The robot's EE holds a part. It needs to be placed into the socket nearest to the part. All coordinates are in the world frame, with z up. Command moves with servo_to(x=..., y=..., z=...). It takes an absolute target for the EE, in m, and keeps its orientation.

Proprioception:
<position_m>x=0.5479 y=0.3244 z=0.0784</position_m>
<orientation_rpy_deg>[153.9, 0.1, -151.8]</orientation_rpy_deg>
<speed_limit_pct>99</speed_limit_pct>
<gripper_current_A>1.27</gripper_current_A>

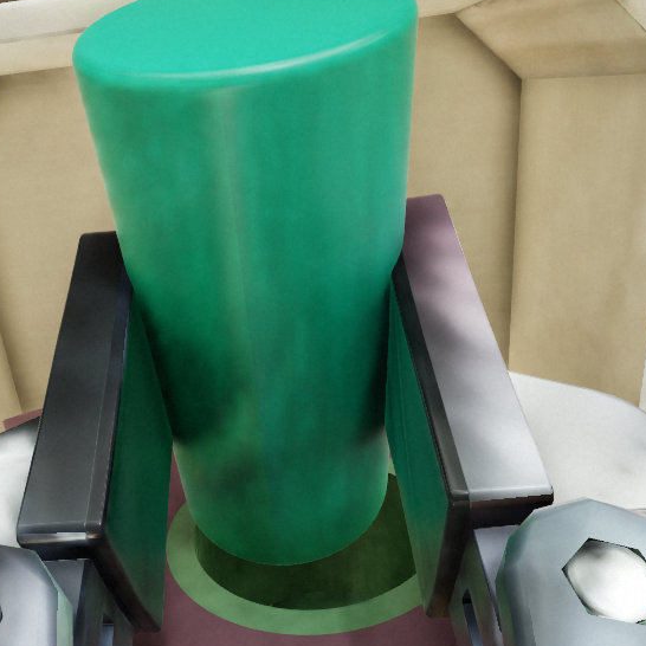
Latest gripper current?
1.27 A
